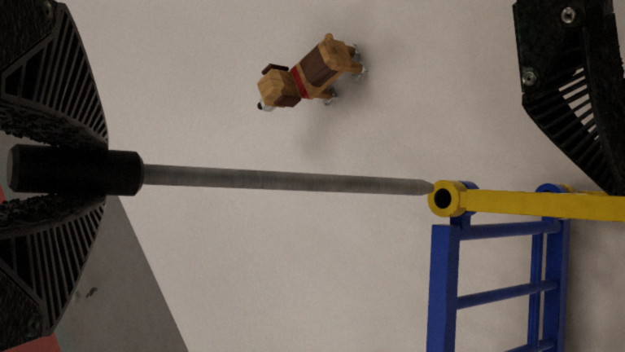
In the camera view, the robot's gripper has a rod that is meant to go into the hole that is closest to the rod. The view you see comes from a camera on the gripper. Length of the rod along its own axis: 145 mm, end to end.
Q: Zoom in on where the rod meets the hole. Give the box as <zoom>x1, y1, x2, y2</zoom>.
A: <zoom>360, 130, 480, 250</zoom>
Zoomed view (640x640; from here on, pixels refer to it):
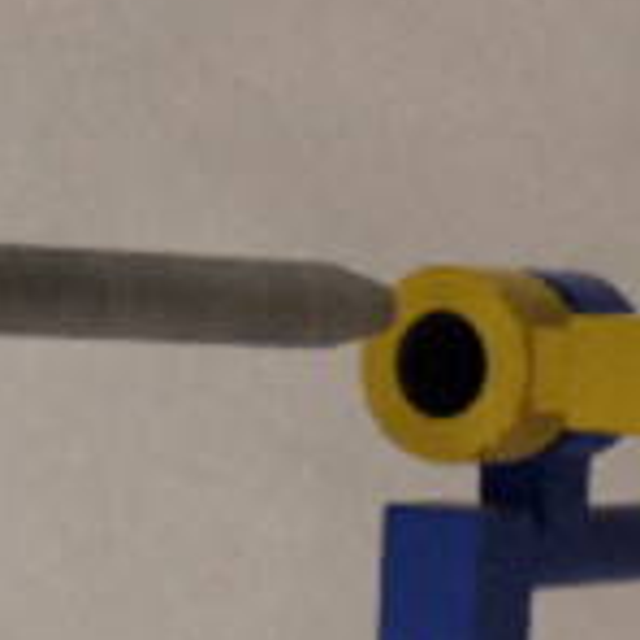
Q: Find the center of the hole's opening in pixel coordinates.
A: [440, 364]
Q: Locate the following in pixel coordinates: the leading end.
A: [380, 308]
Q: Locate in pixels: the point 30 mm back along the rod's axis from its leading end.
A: [26, 291]
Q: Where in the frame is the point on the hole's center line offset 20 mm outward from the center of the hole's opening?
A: [276, 365]
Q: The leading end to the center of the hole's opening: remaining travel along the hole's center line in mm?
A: 8 mm
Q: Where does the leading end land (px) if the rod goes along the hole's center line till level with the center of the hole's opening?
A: [440, 309]
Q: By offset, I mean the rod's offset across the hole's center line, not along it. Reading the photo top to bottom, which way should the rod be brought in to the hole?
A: Toward the bottom
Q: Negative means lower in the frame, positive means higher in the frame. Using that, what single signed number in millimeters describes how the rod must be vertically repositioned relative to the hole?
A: -4 mm
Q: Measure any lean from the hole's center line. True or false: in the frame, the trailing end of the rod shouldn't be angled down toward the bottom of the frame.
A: False
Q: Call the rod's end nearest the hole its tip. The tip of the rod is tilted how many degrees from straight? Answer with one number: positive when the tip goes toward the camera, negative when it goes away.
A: +16°
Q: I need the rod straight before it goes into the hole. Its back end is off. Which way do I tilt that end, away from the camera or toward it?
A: Toward the camera.
